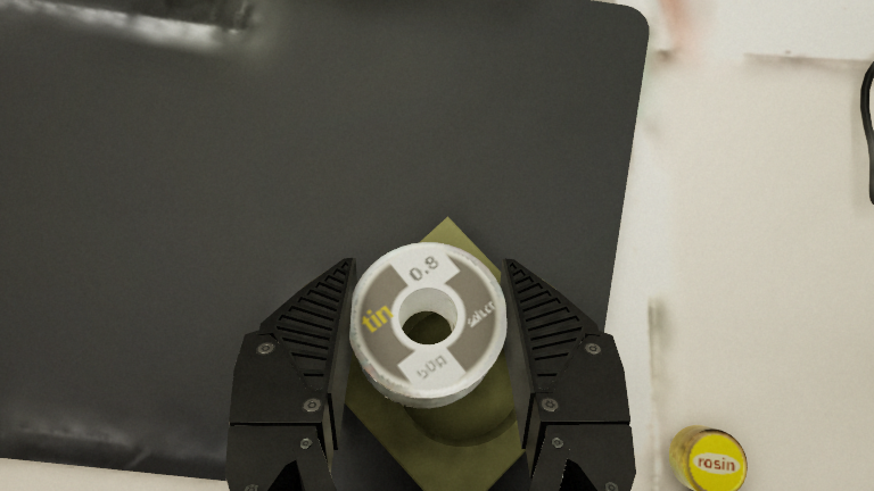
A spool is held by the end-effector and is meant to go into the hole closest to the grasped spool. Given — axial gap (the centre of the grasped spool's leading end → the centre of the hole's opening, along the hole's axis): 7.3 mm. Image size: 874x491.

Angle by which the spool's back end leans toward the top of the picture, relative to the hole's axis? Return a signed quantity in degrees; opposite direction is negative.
13
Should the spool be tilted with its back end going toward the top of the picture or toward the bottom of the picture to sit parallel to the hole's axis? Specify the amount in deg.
Down, 13°
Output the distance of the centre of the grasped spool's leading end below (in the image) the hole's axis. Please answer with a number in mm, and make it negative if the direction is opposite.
-15.4
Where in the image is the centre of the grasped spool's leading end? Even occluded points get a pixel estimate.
(426, 336)
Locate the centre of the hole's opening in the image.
(463, 373)
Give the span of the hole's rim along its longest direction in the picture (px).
143 px
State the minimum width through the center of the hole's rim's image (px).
137 px
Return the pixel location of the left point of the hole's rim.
(393, 374)
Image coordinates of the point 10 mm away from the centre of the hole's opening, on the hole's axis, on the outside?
(466, 375)
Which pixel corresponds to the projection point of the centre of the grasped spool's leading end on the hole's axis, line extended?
(465, 374)
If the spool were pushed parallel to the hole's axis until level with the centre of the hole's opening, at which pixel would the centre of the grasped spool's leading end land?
(425, 336)
